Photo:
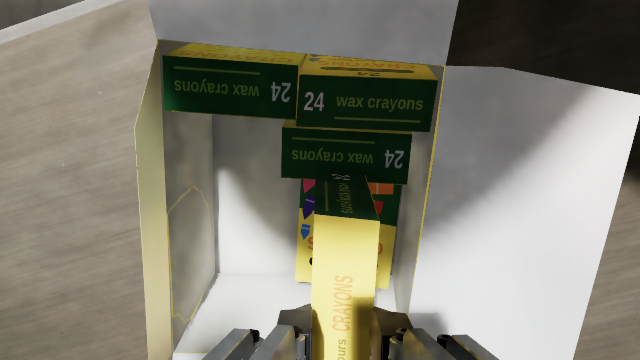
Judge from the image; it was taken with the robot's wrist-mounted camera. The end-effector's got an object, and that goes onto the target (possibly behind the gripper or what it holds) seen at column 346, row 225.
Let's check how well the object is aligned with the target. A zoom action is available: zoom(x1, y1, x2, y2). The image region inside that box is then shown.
zoom(130, 10, 480, 360)
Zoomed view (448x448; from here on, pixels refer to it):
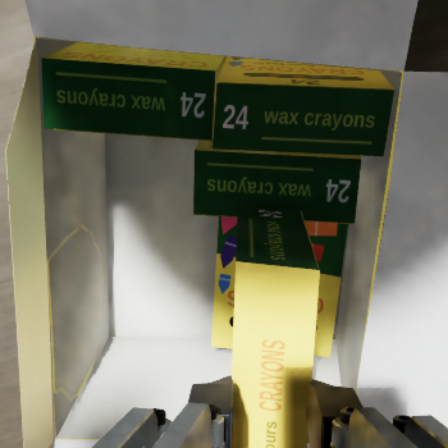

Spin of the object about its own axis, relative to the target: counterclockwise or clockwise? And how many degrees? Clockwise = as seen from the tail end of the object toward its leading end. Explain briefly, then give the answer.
Across its leading end, its midline runs from (234, 311) to (295, 314)
Matched to the target, that would run from (234, 310) to (294, 316)
So it's rolled about 2° counterclockwise
Answer: 2° counterclockwise

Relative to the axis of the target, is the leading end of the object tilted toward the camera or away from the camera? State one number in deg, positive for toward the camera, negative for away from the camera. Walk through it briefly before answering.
If it were straight, the object would be seen about 28° from end-on
It's seen about 25° from end-on
Its tail end leans 28 - 25 = 3° toward the camera, so its leading end points away from the camera
Answer: -3

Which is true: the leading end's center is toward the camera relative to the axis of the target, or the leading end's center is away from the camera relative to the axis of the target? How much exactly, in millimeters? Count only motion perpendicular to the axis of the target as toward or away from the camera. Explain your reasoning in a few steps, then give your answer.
Leading end at (264, 313), target at (277, 276)
Gap along the axis ≈ 68.6 mm
Pushed straight on, it lands at (265, 252)
Its miss has a component of 24.3 px toward the camera
Scale that way ≈ 1.7 px/mm
Offset = 24.3 / 1.7 = 14.3 mm
Answer: 14.3 mm toward

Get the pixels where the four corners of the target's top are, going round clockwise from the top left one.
(220, 187), (352, 199), (329, 357), (209, 346)

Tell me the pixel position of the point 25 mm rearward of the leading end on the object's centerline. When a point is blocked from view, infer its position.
(263, 339)

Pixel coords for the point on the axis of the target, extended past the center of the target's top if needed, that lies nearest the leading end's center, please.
(279, 342)

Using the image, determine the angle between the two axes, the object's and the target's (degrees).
4

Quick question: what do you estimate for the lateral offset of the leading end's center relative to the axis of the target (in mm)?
15.7
